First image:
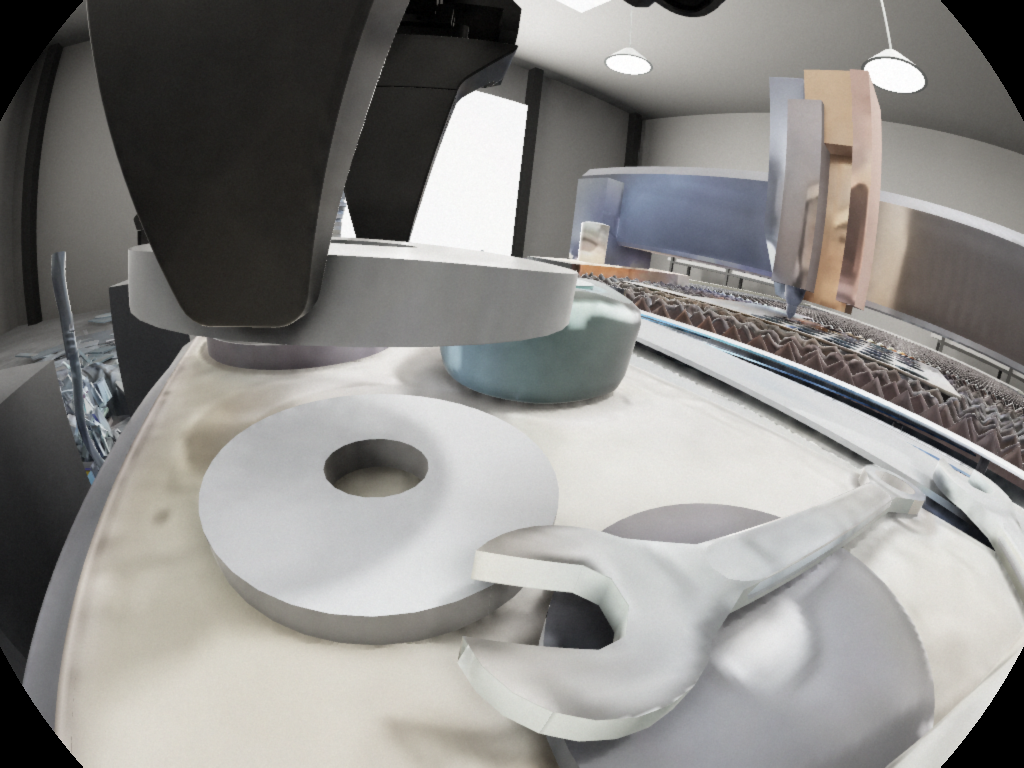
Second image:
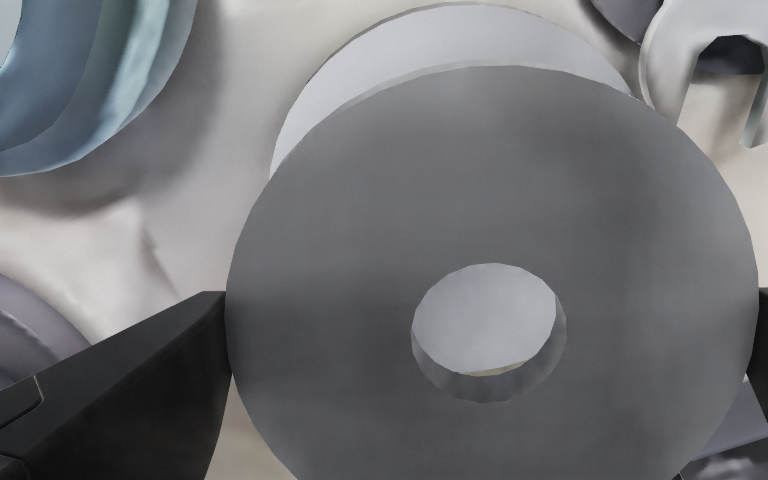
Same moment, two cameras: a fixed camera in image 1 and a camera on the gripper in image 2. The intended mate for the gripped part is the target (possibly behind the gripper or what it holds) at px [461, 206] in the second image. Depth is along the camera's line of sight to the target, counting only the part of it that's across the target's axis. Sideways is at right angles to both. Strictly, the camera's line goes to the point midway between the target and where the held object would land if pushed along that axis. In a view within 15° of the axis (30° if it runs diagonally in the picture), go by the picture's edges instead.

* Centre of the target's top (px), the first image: (376, 464)
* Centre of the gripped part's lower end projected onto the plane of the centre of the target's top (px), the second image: (462, 225)
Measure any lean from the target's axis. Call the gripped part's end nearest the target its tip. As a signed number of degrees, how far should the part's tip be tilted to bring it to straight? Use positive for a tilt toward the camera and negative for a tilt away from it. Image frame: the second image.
+3.0°
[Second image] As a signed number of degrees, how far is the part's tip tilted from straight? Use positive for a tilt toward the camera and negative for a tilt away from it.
-3.0°
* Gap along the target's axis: 35.6 mm
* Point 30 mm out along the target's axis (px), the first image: (372, 318)
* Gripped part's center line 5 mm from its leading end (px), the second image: (486, 327)
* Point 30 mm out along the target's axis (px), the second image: (477, 273)
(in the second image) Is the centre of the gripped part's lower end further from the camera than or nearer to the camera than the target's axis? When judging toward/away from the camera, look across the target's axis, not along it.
Further
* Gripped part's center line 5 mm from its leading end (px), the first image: (353, 257)
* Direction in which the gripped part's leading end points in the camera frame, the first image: [-0.16, 0.93, 0.33]
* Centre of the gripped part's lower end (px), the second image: (482, 312)
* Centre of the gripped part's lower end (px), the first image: (351, 286)
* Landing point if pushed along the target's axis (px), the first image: (357, 464)
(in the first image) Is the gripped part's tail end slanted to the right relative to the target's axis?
Yes
